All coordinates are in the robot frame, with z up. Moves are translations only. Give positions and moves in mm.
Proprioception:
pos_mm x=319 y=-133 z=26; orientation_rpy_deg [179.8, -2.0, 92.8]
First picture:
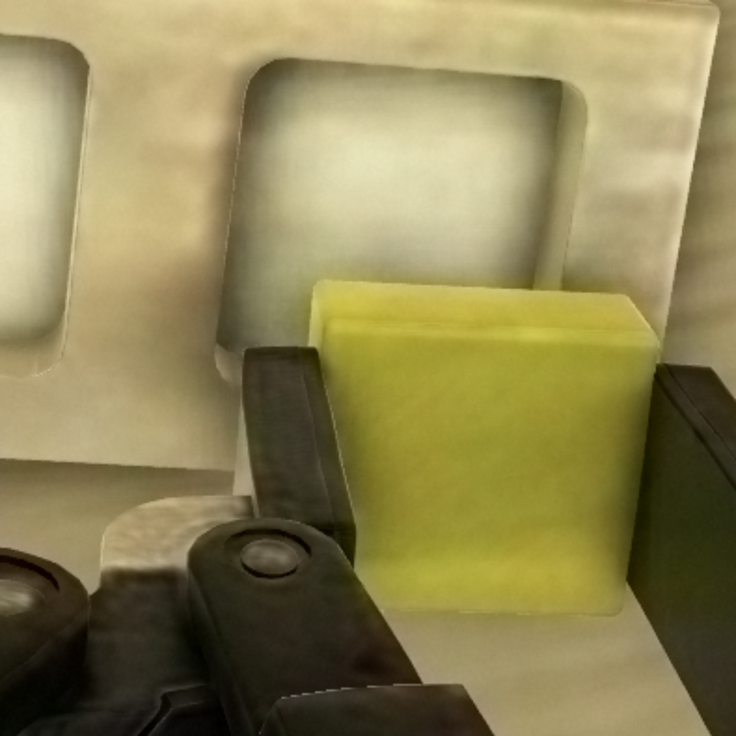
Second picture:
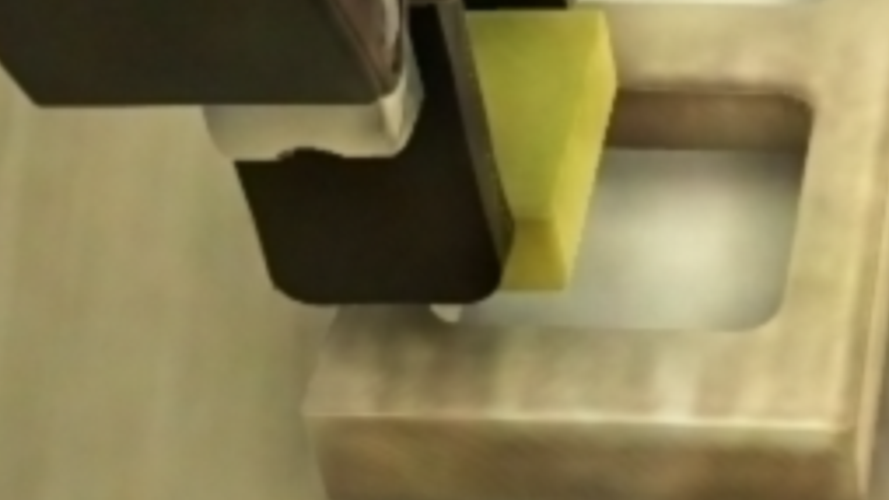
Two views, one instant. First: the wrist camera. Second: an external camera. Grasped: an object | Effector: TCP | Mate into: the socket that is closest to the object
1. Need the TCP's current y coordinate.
-133

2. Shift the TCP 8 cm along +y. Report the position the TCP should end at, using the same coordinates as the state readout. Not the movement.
x=319 y=-53 z=26

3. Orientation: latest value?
[179.8, -2.0, 92.8]

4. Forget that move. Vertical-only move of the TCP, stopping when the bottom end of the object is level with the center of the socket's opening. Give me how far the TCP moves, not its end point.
x=0 y=0 z=-8
